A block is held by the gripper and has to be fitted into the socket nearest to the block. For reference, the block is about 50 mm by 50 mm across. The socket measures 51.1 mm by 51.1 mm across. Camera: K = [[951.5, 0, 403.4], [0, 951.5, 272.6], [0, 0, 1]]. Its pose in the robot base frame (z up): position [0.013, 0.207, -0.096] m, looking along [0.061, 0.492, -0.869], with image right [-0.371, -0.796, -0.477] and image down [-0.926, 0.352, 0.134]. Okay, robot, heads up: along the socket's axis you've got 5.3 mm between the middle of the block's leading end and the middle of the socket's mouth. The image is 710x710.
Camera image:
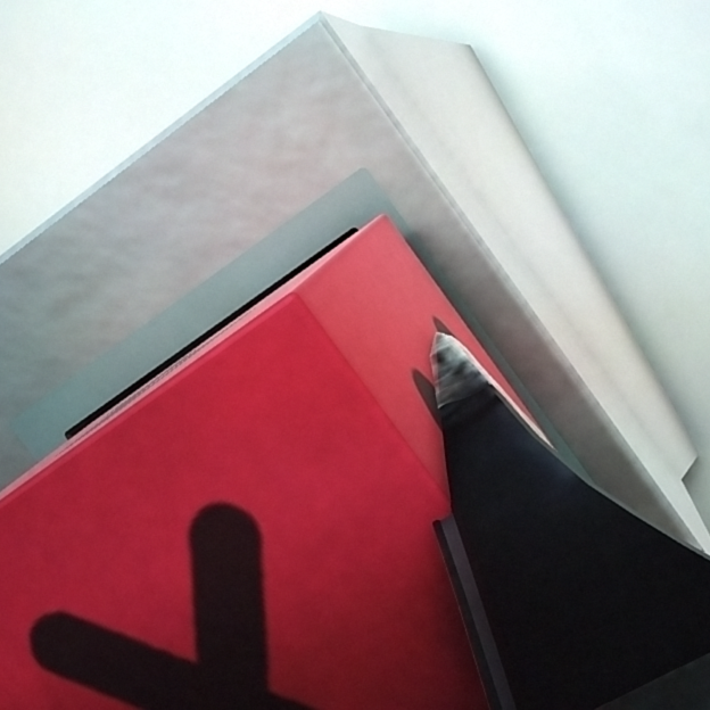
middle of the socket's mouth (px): (316, 479)
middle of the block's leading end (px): (344, 474)
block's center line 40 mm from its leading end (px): (266, 643)
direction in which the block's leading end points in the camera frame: [0.12, -0.18, 0.98]
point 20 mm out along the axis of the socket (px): (290, 551)
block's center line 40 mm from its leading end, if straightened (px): (288, 657)
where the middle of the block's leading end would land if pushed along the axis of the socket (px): (349, 457)

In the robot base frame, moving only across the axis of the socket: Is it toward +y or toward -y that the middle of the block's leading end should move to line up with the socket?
+y

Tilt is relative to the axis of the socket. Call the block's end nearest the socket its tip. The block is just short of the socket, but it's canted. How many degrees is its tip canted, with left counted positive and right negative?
-3.3°

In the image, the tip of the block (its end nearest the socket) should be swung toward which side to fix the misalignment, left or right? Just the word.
left

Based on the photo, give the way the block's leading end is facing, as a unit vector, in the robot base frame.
[0.18, 0.32, -0.93]

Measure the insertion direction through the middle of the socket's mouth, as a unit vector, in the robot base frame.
[0.23, 0.35, -0.91]

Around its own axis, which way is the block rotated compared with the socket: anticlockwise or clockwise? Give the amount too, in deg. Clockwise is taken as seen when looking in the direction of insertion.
anticlockwise, 0.4°

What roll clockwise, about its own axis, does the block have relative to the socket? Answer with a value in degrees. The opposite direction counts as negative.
-0.4

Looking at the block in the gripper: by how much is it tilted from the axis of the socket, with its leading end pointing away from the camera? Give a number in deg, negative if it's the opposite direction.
0.9

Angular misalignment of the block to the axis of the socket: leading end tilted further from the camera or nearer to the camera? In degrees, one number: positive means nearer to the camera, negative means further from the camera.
-0.9

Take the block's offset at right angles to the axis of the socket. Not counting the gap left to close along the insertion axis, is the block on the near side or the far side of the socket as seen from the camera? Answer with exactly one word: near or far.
near

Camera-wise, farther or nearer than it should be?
Nearer

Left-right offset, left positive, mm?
-3.4 mm
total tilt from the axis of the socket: 3.4°
